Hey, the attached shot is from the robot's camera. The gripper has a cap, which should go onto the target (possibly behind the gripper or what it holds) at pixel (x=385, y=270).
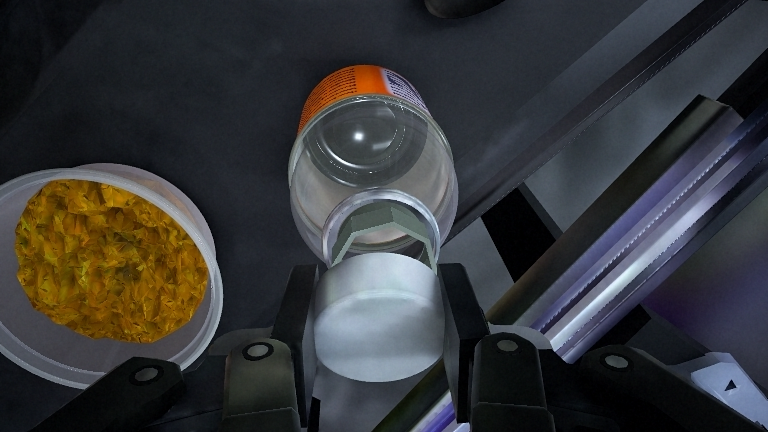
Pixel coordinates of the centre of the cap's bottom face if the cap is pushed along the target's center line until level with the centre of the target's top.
(376,285)
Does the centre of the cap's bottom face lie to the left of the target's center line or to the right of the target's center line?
left
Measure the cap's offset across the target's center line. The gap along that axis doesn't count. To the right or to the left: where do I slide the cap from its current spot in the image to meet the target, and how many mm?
To the right, 2.9 mm
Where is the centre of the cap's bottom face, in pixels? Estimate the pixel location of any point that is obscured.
(378,300)
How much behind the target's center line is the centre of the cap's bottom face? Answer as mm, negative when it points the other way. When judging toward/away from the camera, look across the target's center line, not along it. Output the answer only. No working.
4.3
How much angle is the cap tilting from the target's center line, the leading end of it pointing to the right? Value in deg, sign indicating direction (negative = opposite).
2
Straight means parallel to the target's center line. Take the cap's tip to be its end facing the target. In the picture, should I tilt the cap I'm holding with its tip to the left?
Yes
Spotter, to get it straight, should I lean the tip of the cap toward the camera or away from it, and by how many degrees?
Away from the camera, 15°
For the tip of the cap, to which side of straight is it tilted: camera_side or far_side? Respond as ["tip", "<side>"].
["tip", "camera_side"]
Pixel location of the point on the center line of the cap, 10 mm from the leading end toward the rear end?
(380,330)
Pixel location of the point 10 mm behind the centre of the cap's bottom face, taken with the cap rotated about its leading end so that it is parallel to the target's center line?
(380,322)
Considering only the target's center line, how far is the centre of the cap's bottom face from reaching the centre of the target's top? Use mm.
7.6 mm
